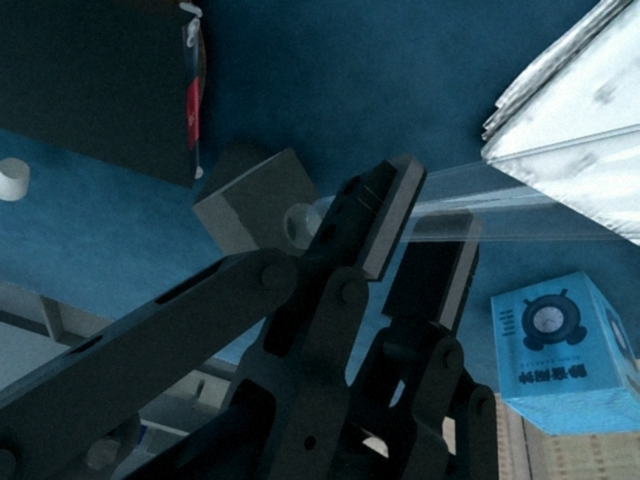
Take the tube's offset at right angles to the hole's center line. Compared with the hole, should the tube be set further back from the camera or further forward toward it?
Further back
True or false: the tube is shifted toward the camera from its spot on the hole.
True
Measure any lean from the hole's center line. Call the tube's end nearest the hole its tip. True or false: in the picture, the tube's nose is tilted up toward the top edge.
True
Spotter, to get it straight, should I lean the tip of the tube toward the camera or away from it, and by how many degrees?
Toward the camera, 10°
